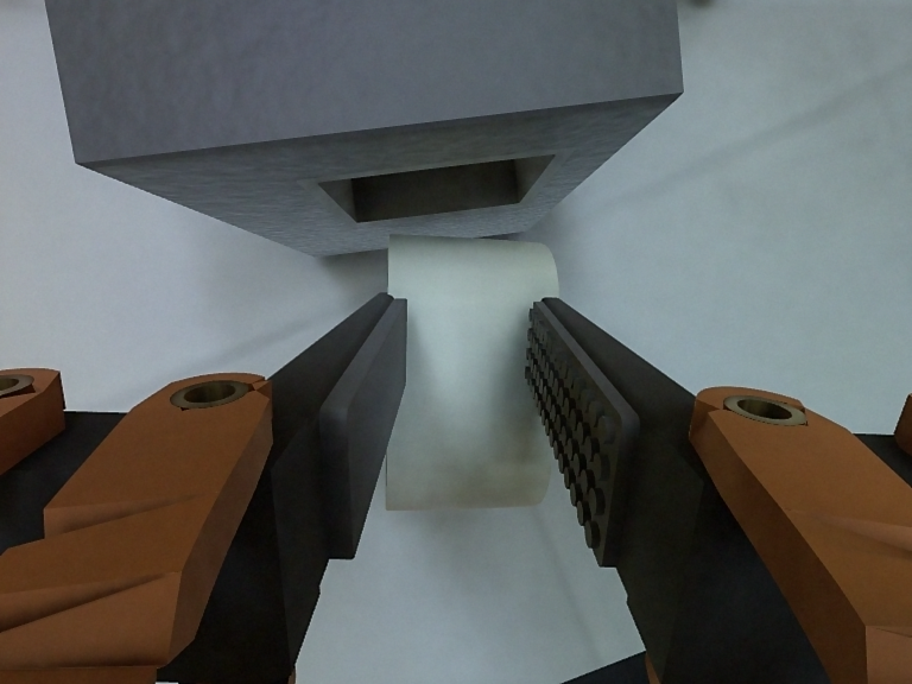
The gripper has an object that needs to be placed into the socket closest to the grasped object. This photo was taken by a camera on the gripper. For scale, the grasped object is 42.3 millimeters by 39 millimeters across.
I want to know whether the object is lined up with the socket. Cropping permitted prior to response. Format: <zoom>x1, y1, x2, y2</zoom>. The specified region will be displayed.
<zoom>130, 30, 640, 540</zoom>
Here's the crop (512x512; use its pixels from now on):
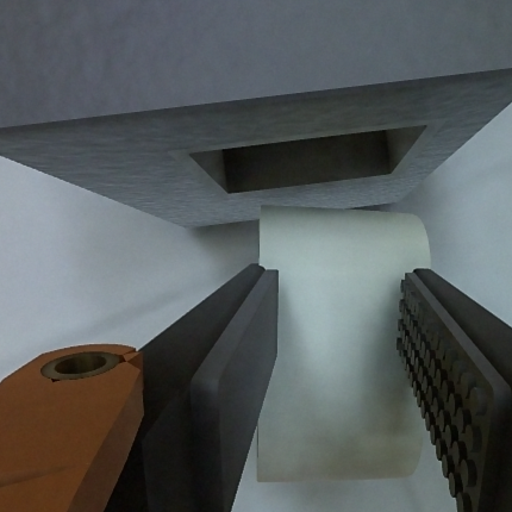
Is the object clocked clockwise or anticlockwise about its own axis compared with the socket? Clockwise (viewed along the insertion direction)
Clockwise
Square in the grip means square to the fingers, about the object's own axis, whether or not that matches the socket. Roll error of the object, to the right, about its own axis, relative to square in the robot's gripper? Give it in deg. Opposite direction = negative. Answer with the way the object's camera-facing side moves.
8.7
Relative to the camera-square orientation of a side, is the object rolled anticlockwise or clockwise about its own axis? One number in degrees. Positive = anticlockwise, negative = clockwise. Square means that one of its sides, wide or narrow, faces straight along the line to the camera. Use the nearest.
-9.5
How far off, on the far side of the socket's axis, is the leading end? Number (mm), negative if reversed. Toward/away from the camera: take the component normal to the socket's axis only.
24.8
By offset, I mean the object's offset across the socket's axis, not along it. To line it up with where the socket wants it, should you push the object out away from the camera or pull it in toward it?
Pull in
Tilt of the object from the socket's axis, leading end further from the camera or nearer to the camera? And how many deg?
0.2 degrees nearer
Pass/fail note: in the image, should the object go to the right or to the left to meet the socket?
To the left
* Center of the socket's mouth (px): [309, 165]
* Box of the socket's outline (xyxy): [186, 124, 429, 194]
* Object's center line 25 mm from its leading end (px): [334, 299]
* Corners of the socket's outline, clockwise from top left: [186, 153], [429, 124], [390, 174], [228, 194]
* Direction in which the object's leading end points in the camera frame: [0.03, -1.00, -0.09]
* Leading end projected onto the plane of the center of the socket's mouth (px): [333, 184]
